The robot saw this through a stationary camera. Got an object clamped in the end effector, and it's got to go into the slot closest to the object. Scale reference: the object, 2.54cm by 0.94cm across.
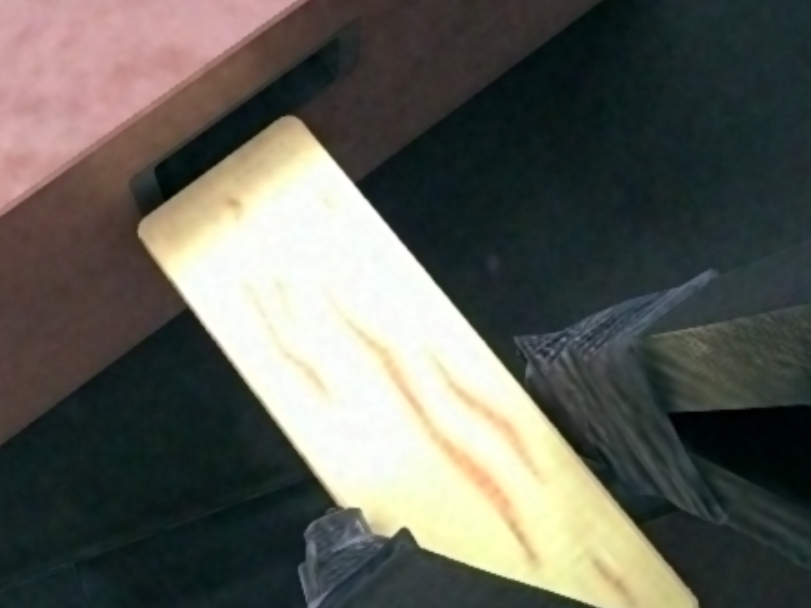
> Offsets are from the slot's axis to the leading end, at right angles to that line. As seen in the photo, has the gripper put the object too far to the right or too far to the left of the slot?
It has put it too far to the left.
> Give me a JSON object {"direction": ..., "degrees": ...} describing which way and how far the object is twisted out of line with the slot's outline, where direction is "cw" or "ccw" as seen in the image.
{"direction": "ccw", "degrees": 3}
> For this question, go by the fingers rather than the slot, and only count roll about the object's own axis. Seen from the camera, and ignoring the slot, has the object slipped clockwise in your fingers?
No
